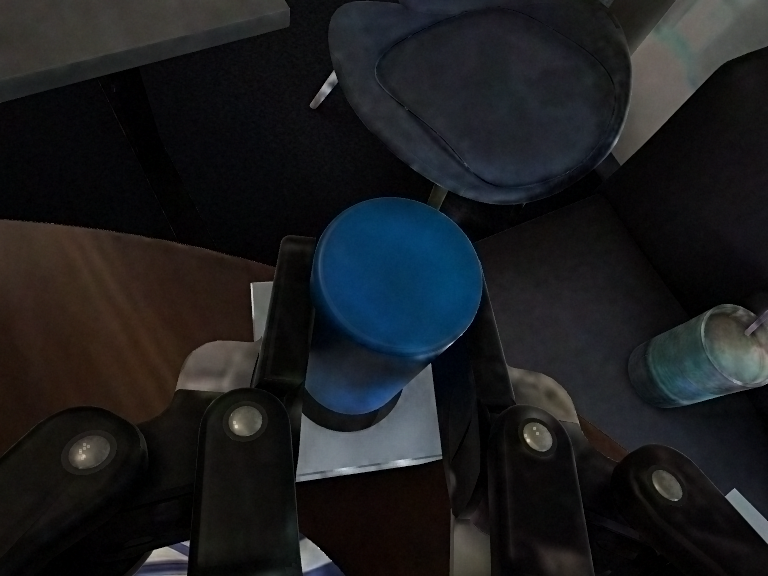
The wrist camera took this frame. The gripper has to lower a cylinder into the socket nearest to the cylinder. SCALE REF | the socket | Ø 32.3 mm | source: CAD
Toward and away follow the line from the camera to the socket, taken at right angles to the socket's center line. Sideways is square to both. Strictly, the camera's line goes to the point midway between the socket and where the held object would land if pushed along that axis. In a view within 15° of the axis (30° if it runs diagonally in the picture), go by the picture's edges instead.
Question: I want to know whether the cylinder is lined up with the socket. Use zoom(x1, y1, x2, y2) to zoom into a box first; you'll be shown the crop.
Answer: zoom(210, 200, 450, 440)
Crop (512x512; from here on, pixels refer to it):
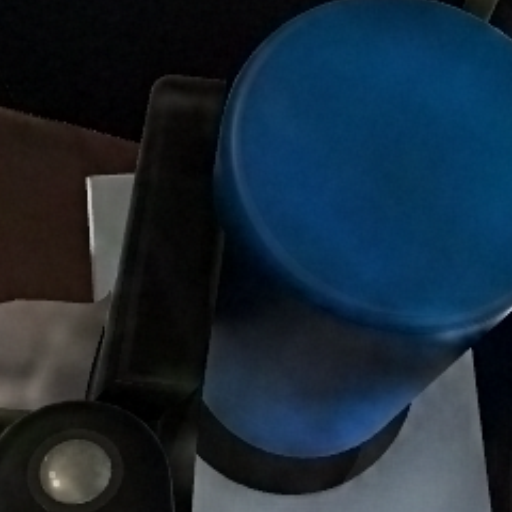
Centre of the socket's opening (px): [290, 363]
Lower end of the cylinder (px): [302, 341]
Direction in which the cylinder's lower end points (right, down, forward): [-0.19, 0.37, 0.91]
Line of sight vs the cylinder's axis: 16 deg
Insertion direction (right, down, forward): [-0.20, 0.36, 0.91]
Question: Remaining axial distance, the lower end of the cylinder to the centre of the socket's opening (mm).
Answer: Hard to tell from nearly end-on: roughly 0 to 8 mm. A look from the side would help.
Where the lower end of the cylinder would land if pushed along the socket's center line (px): [299, 346]
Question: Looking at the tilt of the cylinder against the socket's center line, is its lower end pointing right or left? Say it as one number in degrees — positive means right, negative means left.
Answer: 1
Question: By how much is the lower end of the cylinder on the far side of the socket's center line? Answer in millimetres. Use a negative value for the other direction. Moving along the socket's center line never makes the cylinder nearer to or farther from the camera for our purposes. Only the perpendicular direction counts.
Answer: 2
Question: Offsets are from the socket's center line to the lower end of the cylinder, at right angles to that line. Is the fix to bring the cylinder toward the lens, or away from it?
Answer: Toward the lens, 2 mm.
